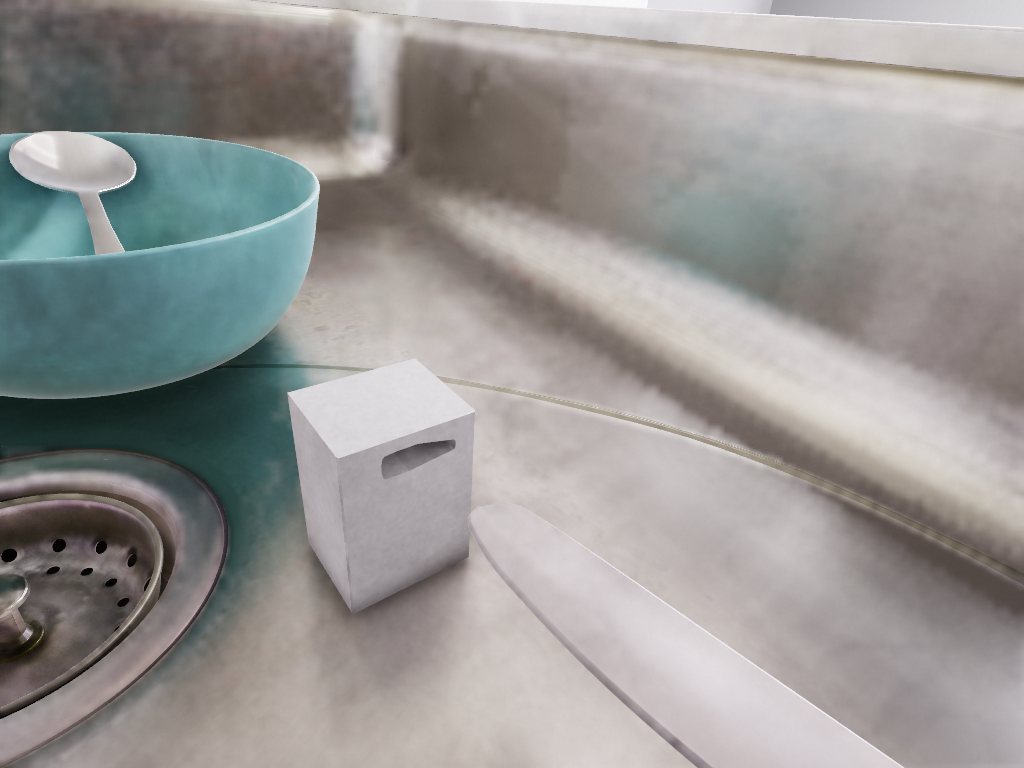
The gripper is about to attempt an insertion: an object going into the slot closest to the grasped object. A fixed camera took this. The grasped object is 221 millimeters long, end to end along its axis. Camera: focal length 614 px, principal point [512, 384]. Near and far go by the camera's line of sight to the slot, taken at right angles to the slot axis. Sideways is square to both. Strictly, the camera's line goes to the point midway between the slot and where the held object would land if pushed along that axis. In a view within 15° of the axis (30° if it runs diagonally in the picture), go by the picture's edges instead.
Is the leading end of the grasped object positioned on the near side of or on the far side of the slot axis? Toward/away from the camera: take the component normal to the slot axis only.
Near side

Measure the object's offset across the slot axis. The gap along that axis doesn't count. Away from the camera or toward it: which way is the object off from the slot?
toward

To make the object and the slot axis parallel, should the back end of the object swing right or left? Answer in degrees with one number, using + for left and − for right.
+7

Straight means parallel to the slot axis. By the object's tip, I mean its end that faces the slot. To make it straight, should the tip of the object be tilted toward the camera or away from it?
The tip should be tilted 9° toward the camera.

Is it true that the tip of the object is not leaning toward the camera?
Yes

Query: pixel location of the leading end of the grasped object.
[479, 507]

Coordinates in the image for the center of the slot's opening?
[419, 455]

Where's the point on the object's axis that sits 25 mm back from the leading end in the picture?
[559, 567]

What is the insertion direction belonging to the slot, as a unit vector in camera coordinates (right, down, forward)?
[-0.59, -0.45, 0.67]

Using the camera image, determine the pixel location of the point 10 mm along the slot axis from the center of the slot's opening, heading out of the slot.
[441, 478]

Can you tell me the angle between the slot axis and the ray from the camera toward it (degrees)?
46

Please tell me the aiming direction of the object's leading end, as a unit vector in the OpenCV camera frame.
[-0.61, -0.28, 0.75]

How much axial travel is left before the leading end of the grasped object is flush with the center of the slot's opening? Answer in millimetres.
24.4 mm

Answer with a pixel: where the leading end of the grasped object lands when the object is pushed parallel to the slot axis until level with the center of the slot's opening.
[421, 446]

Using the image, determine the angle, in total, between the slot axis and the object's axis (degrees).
11
